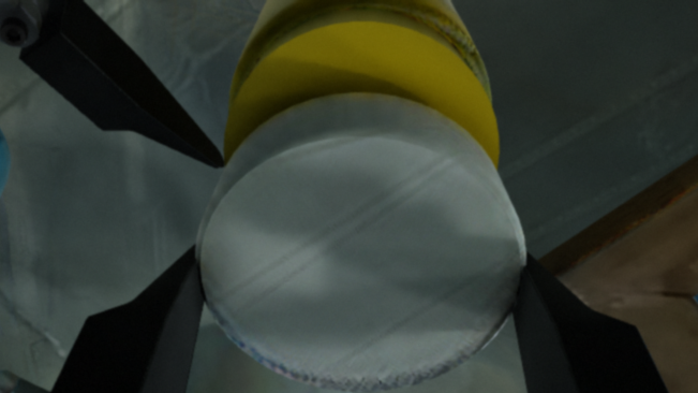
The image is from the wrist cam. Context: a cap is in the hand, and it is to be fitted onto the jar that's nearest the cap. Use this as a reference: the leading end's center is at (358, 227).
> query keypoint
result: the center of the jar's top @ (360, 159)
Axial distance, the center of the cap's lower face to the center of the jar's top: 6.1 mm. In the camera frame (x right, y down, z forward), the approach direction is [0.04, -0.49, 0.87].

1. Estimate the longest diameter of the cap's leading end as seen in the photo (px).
294 px

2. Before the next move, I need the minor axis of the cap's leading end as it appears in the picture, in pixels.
244 px

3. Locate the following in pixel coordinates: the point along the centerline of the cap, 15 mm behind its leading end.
(358, 274)

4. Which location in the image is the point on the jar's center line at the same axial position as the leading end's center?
(360, 173)

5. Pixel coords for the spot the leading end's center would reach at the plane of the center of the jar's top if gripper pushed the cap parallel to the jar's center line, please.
(358, 213)

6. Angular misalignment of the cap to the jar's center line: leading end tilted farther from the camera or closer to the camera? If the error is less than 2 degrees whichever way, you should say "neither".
closer

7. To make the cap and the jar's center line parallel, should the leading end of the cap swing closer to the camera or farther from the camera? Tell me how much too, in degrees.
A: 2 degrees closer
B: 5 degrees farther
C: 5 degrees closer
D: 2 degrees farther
B

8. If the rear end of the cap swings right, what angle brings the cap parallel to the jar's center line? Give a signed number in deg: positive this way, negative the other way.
1

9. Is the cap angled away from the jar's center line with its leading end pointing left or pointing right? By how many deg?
right, 1 degree

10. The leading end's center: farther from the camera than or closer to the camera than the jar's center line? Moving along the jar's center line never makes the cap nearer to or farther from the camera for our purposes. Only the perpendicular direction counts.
farther

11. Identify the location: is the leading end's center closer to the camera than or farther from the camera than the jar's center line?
farther

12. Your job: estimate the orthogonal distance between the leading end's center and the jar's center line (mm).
11.8 mm
